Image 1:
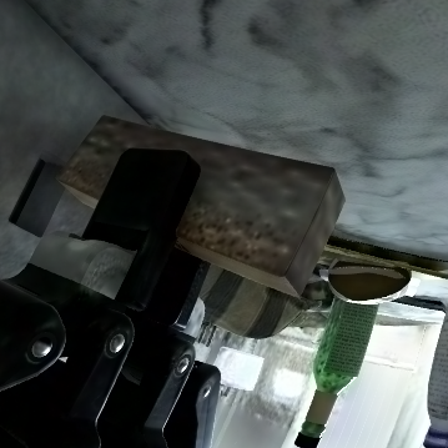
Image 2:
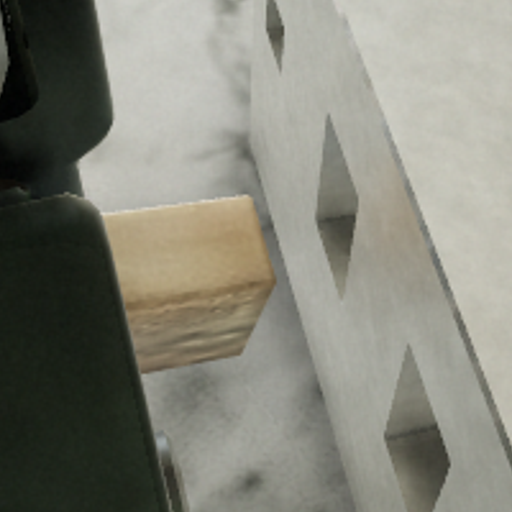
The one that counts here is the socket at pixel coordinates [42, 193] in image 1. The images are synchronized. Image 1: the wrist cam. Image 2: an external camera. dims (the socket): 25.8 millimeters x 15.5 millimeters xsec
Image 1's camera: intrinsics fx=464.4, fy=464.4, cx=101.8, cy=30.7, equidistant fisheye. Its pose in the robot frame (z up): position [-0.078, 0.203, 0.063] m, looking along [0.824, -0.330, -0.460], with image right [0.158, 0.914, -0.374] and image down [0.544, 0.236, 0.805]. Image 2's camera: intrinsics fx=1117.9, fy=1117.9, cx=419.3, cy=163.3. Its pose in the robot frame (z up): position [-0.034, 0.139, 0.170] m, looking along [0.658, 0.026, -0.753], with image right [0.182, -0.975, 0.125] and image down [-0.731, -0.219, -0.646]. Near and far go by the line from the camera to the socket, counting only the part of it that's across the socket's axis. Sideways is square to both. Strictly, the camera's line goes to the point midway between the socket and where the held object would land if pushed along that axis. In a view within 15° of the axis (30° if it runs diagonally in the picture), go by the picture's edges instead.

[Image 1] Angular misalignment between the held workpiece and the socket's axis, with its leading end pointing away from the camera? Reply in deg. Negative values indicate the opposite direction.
6
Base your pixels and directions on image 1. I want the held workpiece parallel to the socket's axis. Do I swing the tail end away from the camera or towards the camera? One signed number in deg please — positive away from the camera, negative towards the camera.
6
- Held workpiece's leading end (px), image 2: [248, 277]
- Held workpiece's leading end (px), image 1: [91, 158]
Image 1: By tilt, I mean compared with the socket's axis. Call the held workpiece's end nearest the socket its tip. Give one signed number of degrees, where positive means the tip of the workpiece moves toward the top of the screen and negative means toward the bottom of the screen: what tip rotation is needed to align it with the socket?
-7
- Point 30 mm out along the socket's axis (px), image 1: [114, 214]
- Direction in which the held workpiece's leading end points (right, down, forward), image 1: [-0.62, -0.03, 0.78]
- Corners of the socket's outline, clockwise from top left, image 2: [327, 108], [359, 199], [342, 306], [315, 220]
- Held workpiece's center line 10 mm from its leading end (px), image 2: [181, 288]
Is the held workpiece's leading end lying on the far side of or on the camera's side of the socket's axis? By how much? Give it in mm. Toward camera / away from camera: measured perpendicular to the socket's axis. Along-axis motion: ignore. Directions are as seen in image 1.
6 mm to the far side
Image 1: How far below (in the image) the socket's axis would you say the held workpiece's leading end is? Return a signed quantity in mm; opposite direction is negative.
-15
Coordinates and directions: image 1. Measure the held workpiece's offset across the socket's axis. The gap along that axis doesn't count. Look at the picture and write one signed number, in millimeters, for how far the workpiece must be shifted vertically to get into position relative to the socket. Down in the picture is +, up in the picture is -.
+15 mm
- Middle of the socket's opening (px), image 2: [335, 210]
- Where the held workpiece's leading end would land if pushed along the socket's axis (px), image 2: [324, 263]
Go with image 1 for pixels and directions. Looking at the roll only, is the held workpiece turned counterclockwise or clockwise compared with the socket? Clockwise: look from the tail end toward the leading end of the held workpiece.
Clockwise
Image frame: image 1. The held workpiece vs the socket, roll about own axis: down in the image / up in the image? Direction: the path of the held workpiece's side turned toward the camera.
Up
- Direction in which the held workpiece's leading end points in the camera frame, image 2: [0.89, -0.11, 0.44]
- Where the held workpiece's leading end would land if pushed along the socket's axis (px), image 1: [66, 153]
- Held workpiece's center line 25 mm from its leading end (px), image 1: [148, 179]
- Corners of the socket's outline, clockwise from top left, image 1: [44, 147], [74, 168], [41, 238], [7, 220]
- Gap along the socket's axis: 12 mm
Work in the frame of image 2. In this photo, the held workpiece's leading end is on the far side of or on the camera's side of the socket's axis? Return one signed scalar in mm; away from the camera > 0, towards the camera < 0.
14
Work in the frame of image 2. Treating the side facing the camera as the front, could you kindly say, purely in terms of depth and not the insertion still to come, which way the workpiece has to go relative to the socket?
Toward the front
